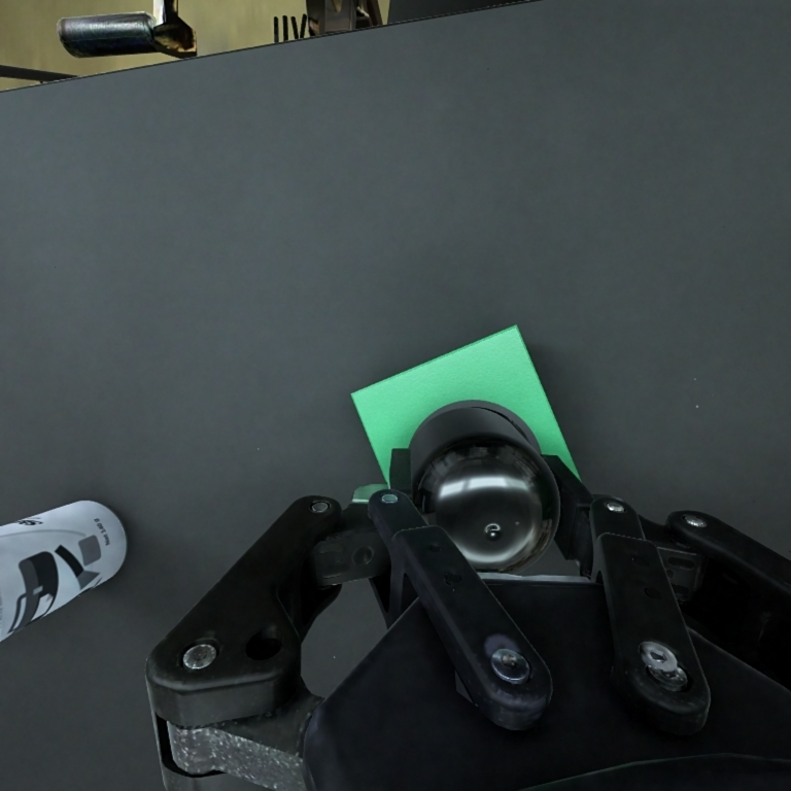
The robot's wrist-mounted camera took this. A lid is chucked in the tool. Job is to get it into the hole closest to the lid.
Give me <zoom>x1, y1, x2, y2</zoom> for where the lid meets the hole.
<zoom>370, 370, 600, 600</zoom>
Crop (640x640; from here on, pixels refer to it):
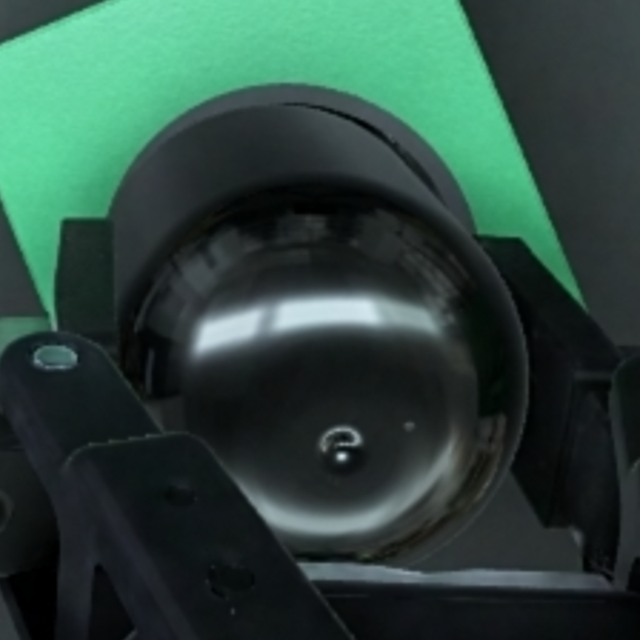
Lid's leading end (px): x=267, y=269
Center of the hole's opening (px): x=286, y=270
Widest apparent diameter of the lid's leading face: 344 px
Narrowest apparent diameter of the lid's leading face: 319 px
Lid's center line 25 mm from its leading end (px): x=297, y=340
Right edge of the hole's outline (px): x=461, y=276
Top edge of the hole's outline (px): x=287, y=102
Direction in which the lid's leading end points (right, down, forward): [0.01, -0.21, 0.98]
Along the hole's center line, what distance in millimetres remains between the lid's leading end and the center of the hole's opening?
Can't tell exactly when looking along the axis: probably 0 to 14 mm. A look from the side would settle it.
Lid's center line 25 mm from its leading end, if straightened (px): x=271, y=309
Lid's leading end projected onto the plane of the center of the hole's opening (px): x=266, y=262
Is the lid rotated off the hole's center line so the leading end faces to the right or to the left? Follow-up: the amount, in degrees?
Left, 8°
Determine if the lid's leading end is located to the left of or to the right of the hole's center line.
Left
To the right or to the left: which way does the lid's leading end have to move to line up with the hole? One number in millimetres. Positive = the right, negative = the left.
3.1
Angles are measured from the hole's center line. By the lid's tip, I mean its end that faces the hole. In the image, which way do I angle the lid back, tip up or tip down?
Tip down
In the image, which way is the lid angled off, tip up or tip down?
Tip up
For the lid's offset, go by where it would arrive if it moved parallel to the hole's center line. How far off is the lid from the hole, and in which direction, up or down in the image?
1.3 mm up
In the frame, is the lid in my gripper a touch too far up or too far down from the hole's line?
up
